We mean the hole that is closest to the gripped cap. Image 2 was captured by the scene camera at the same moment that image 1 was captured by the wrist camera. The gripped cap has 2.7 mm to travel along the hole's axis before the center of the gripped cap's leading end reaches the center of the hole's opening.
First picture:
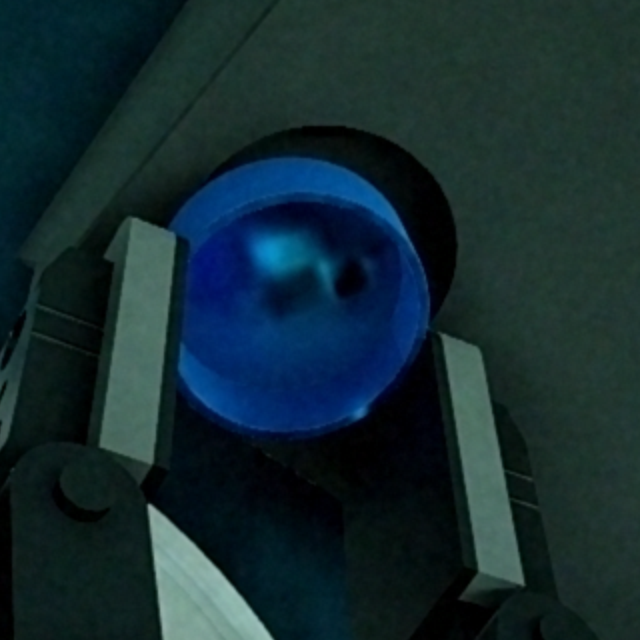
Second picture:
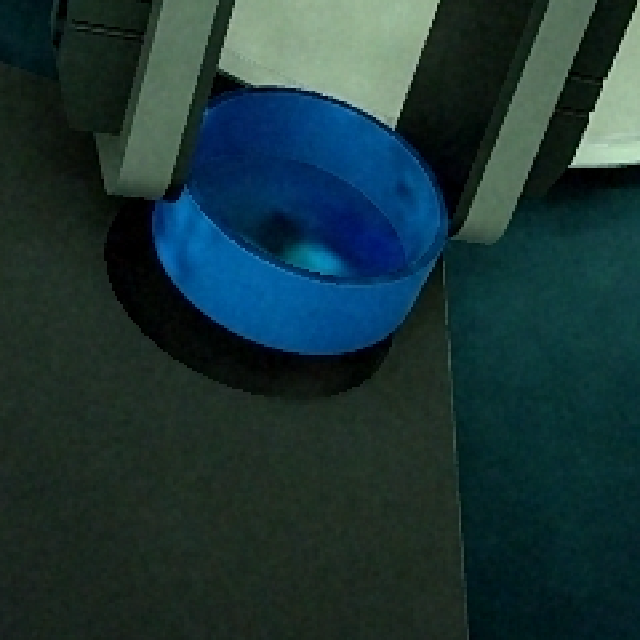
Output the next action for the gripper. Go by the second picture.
Swing the gripped cap's back end 5 degrees further from the camera, pivoting on its leading end. Move the gripped cap 1.6 mm to the left and 4.3 mm nearer to the camera. Then slide it straight in.
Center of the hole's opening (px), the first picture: (319, 255)
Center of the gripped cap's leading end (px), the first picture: (283, 277)
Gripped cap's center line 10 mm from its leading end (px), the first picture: (294, 316)
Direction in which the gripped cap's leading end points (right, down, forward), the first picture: [-0.20, -0.29, 0.94]
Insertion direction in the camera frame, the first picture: [-0.12, -0.32, 0.94]
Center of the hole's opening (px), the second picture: (253, 282)
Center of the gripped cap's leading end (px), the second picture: (285, 249)
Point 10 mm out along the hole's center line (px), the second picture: (286, 214)
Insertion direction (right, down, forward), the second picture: [-0.39, 0.76, 0.52]
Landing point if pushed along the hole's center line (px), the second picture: (277, 267)
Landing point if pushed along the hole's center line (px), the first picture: (282, 267)
